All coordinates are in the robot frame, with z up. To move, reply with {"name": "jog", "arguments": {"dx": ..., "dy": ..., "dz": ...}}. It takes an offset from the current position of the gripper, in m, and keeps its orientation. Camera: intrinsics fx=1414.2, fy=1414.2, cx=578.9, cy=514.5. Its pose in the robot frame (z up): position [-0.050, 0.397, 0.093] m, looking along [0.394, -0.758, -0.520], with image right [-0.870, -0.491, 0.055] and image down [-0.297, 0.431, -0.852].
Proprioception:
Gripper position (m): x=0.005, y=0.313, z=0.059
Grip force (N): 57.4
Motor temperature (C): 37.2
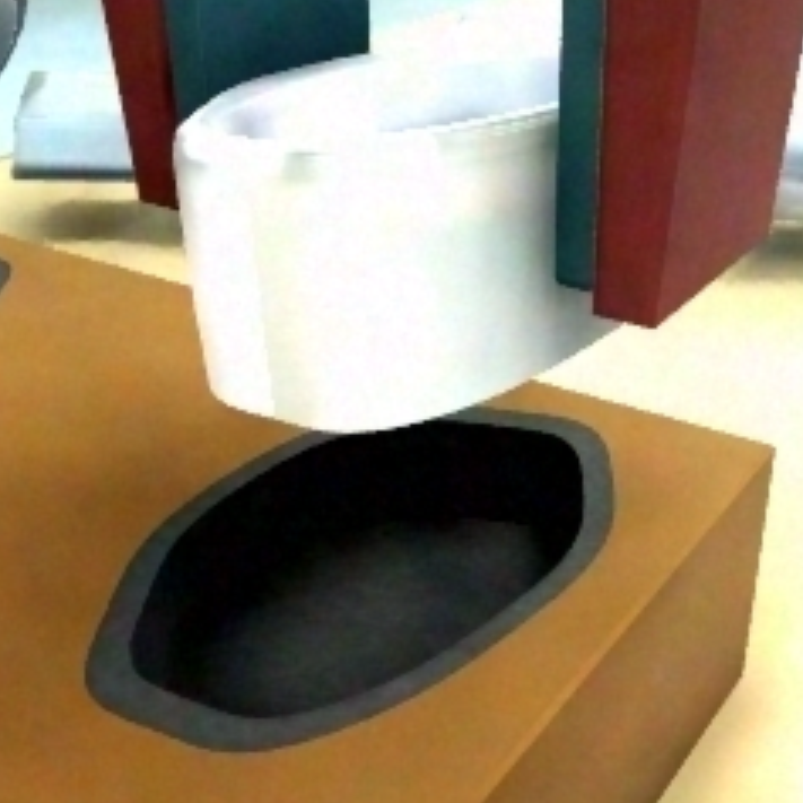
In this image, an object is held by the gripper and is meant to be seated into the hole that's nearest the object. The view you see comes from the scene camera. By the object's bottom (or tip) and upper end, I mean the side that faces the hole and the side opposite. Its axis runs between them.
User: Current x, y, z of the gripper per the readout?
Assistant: x=0.005, y=0.313, z=0.059
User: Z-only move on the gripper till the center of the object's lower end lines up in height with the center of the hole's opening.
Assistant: {"name": "jog", "arguments": {"dx": 0.000, "dy": 0.000, "dz": -0.023}}
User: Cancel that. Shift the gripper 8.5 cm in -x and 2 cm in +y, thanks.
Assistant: {"name": "jog", "arguments": {"dx": -0.085, "dy": 0.020, "dz": 0.000}}
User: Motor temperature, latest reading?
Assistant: 37.2 C
